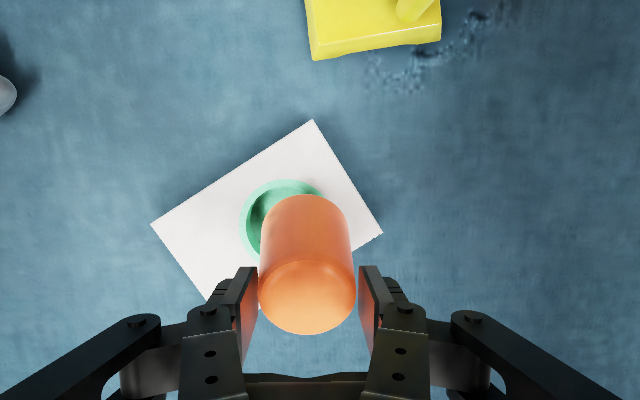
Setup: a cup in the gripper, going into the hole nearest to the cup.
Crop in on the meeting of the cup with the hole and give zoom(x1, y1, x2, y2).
zoom(190, 120, 400, 330)
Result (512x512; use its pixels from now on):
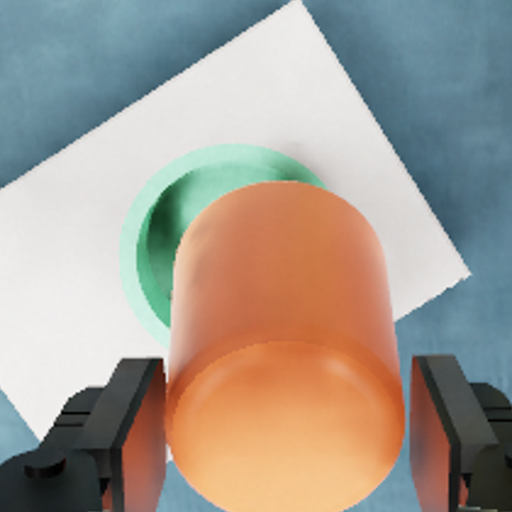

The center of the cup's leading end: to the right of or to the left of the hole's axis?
Right

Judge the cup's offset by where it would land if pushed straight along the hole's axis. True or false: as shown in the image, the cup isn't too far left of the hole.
True

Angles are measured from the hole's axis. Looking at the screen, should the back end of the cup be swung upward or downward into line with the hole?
upward

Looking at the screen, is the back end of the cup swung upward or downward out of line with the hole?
downward
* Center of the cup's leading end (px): [280, 276]
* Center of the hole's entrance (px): [235, 259]
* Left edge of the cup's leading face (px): [174, 277]
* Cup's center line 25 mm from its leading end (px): [279, 341]
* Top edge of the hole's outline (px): [234, 161]
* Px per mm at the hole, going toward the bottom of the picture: 4.2
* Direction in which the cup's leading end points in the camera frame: [-0.03, -0.41, 0.91]

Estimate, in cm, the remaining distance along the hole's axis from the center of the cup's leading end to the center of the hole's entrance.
Unclear when looking along the axis: probably 0.60 to 2.90 cm. A look from the side would settle it.
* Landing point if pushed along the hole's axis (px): [281, 258]
